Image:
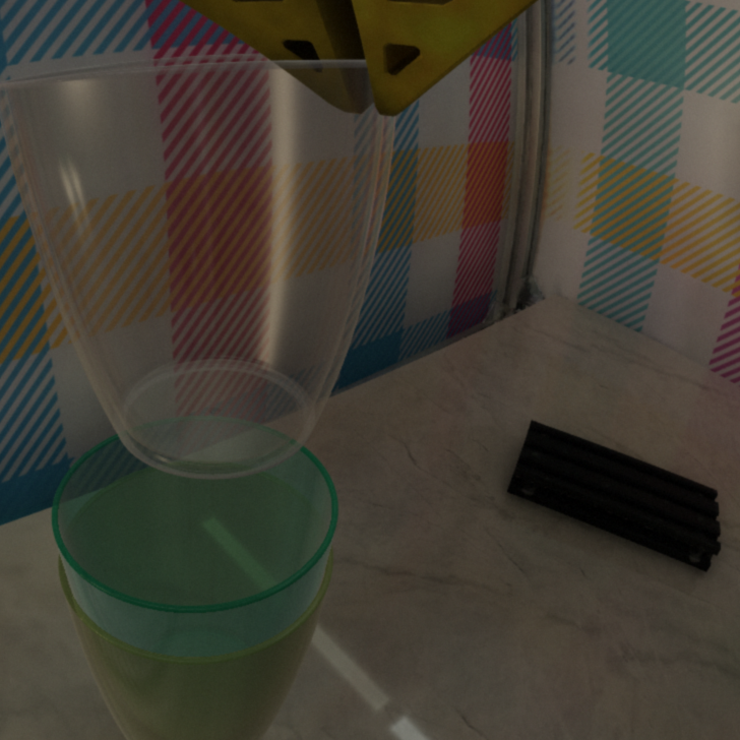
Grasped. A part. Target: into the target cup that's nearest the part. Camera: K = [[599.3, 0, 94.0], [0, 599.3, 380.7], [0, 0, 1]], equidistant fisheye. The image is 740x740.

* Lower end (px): (214, 415)
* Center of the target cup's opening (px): (194, 496)
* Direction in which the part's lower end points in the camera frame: [0.13, 0.85, 0.51]
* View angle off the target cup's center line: 47.7°
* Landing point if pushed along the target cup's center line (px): (214, 499)

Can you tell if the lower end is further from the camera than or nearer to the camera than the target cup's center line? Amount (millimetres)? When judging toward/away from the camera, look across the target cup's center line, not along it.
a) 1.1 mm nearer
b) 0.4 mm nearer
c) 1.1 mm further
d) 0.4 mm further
a

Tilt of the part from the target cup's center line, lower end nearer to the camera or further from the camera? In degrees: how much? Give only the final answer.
Further, 0.4°

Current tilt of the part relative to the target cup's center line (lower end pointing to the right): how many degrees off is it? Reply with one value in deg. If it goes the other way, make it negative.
0.3
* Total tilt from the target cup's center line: 0.6°
